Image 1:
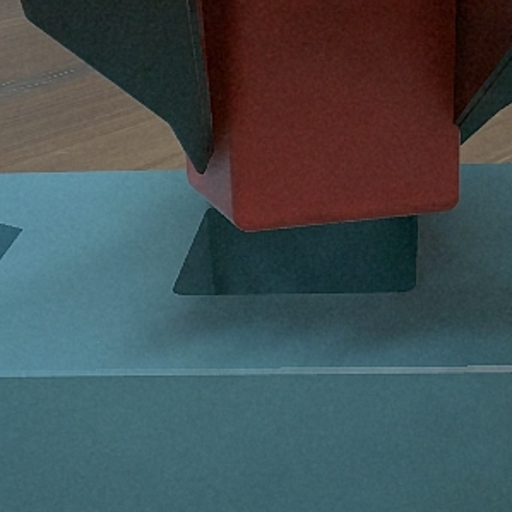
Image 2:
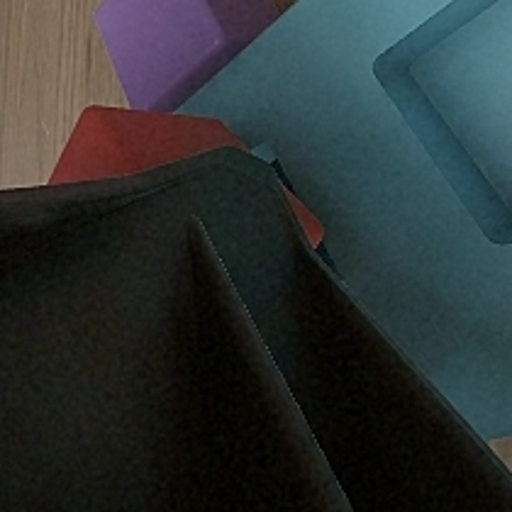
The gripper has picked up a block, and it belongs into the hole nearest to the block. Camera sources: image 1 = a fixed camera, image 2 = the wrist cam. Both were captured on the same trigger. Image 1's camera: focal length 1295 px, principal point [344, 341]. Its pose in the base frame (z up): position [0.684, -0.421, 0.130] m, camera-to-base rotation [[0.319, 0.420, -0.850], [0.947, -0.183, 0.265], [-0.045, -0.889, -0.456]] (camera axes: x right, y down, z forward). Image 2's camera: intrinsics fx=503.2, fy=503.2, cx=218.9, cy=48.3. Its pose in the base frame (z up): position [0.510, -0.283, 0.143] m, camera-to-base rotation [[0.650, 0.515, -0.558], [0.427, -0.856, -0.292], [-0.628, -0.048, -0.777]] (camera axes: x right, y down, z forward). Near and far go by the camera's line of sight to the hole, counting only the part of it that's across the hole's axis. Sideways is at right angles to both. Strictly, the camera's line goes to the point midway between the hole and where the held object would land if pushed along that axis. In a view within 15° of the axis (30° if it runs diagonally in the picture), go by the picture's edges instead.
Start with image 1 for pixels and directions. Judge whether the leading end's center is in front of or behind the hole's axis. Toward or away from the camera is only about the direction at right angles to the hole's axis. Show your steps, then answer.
Image 1: leading end at [317, 200], hole at [303, 245]
Image 2: leading end at [228, 232], hole at [249, 255]
Let g be the gap along the axis, d the offset away from image 1's camera, and s the offset to the right in image 1
s ≈ 3.2 mm
In image 1 it looks 8.3 mm out along the axis: 0.92 g + 0.39 d = 8.3
In image 2 it looks -6.6 mm across the axis (down is positive): -0.98 d - 0.18 s = -6.6
Solving: g = 6.4 mm, d = 6.1 mm
=> behind

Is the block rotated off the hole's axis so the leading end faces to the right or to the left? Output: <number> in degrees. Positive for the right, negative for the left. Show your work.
Leading end at [317, 200]
30 mm back along its center line: [312, 36]
If it were straight, that would be at [308, 40]
The difference has a component of 4.9 px to the right
At about 5.63 px/mm, that's 4.9 / 5.63 = 0.9 mm
Its tail end leans asin(0.9 / 30) = 2° that way, so its leading end points to the left
=> -2

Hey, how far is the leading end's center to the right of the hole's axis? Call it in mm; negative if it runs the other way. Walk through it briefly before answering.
Leading end at [317, 200], hole at [303, 245]
Gap along the axis ≈ 6.4 mm
Pushed straight in, it lands at [319, 232]
Its miss has a component of 17.1 px to the right
Scale that way ≈ 5.36 px/mm
Offset = 17.1 / 5.36 = 3.2 mm
=> +3.2

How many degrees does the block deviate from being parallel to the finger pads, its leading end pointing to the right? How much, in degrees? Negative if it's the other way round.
0

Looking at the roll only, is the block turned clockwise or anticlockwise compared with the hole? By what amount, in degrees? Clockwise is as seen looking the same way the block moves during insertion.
anticlockwise, 23°

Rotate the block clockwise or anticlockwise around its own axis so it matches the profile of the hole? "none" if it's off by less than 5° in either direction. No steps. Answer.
clockwise

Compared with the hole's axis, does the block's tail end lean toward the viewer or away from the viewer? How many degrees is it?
away, 8°

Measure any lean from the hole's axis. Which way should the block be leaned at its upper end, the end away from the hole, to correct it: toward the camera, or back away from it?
Toward the camera
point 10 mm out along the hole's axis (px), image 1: [299, 194]
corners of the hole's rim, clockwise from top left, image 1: [208, 206], [418, 202], [415, 292], [169, 295]
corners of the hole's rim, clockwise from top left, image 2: [166, 213], [266, 139], [360, 310], [232, 367]
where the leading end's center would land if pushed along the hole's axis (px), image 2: [244, 226]
